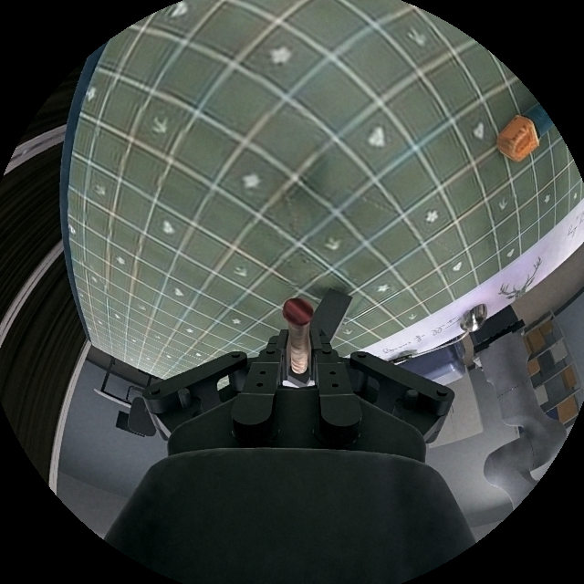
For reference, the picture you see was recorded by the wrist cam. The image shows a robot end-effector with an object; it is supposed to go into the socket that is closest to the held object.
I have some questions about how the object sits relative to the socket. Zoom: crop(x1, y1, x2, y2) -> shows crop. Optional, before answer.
crop(240, 300, 340, 400)
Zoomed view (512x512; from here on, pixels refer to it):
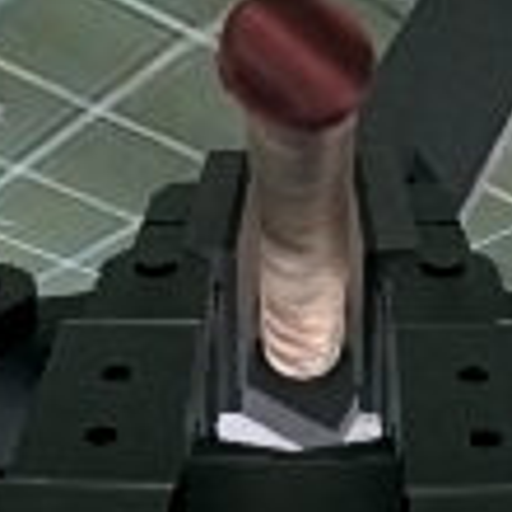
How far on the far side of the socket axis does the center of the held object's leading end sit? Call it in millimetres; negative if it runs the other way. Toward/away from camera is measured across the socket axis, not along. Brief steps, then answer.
Leading end at (302, 344), socket at (302, 334)
Gap along the axis ≈ 8.4 mm
Pushed straight in, it lands at (301, 361)
Its miss has a component of 26.9 px toward the camera
Scale that way ≈ 5.02 px/mm
Offset = 26.9 / 5.02 = 5.4 mm
So: -5.4
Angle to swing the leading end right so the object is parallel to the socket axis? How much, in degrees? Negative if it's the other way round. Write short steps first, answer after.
Leading end at (302, 344)
50 mm back along its center line: (302, 194)
If it were straight, that would be at (309, 209)
The difference has a component of 7.5 px left
At about 7.3 px/mm, that's 7.5 / 7.3 = 1.0 mm
Its tail end leans asin(1.0 / 50) = 1° that way, so its leading end points right
So: -1
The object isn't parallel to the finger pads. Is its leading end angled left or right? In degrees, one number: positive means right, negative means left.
0
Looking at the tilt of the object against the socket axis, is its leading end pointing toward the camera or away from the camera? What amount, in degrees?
3 deg toward
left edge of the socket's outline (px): (251, 331)
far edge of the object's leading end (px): (304, 309)
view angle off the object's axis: 24 deg
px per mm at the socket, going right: 5.4
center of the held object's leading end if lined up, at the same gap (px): (303, 316)
